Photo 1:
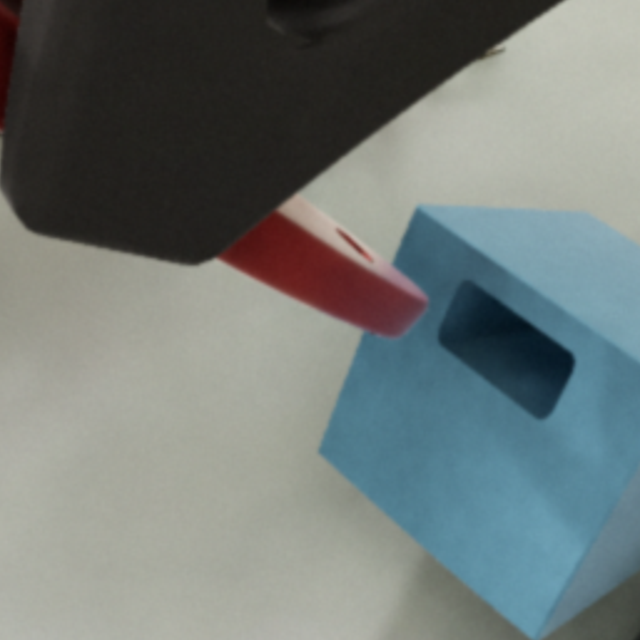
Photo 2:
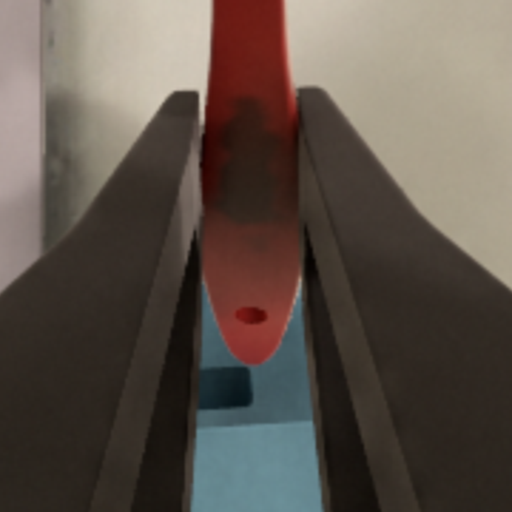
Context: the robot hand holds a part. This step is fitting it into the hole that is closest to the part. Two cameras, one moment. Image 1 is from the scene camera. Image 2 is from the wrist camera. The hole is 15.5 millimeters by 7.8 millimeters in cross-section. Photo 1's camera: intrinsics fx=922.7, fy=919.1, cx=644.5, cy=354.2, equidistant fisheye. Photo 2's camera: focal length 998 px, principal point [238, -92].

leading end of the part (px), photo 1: [409, 313]
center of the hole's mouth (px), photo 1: [503, 348]
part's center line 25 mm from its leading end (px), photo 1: [264, 223]
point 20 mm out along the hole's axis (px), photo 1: [365, 374]
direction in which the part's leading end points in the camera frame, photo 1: [0.21, 0.23, 0.95]
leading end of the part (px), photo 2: [252, 350]
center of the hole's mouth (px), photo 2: [196, 389]
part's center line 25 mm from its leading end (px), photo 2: [251, 253]
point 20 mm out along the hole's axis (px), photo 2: [190, 267]
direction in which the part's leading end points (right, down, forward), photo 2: [0.02, 0.76, 0.65]
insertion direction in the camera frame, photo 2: [0.03, 0.96, 0.29]
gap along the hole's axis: 5.7 mm
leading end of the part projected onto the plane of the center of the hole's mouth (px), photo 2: [254, 383]
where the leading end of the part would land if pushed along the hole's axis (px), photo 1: [445, 309]

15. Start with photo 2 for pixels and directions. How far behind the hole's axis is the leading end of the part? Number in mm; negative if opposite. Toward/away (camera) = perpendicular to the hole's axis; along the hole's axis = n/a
0.4

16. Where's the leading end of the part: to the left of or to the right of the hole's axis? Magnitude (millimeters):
8.0 mm right

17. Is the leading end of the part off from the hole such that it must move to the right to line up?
no

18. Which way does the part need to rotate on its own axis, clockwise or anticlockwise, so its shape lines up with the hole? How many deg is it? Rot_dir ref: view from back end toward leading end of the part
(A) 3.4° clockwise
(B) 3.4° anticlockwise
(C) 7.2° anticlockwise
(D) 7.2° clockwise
C

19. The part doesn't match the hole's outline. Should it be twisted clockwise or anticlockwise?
anticlockwise

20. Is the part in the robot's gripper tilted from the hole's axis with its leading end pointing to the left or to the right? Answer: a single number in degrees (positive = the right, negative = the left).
0.3

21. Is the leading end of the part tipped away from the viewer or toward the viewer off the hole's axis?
away

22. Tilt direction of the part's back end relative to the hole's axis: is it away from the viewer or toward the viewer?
toward

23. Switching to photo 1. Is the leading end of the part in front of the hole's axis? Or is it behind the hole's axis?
behind

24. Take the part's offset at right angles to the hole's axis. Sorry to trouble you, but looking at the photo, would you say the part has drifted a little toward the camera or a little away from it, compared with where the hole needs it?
away
